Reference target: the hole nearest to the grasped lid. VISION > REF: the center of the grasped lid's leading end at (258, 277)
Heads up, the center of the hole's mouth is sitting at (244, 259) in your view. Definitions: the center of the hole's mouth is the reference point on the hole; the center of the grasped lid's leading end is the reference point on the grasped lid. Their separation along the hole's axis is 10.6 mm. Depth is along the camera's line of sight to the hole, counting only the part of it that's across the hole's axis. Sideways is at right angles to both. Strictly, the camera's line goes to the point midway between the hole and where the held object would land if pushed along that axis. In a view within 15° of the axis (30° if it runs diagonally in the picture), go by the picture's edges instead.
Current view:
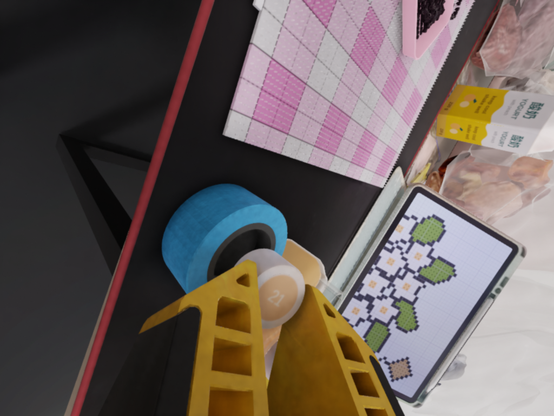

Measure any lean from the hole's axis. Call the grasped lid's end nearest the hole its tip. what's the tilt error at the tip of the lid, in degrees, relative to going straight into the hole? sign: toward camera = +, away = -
-22.2°
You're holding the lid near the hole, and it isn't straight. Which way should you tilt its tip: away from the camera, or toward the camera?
toward
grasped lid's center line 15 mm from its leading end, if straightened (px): (280, 297)
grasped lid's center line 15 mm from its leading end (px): (272, 293)
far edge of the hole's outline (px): (258, 272)
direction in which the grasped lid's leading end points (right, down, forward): [-0.47, -0.20, 0.86]
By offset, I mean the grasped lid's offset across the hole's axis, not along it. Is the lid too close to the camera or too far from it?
Too far
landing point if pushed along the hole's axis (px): (244, 264)
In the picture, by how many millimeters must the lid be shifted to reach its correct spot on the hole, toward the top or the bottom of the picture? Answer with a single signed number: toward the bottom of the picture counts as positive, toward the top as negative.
-2 mm
